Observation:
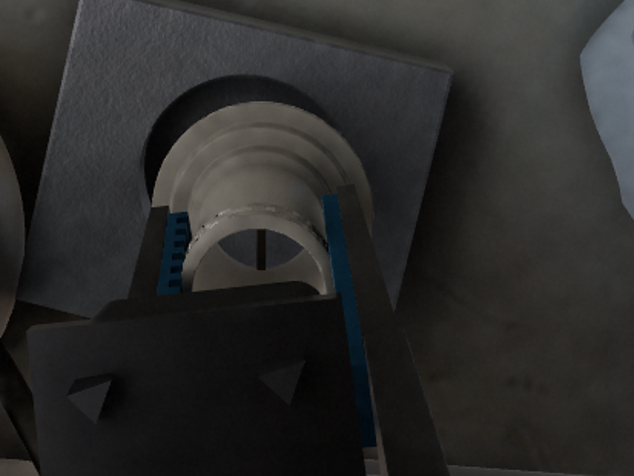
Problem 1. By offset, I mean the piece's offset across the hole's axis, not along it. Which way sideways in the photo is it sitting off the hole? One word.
right
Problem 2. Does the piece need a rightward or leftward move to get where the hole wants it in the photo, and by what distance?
Leftward, 5 mm
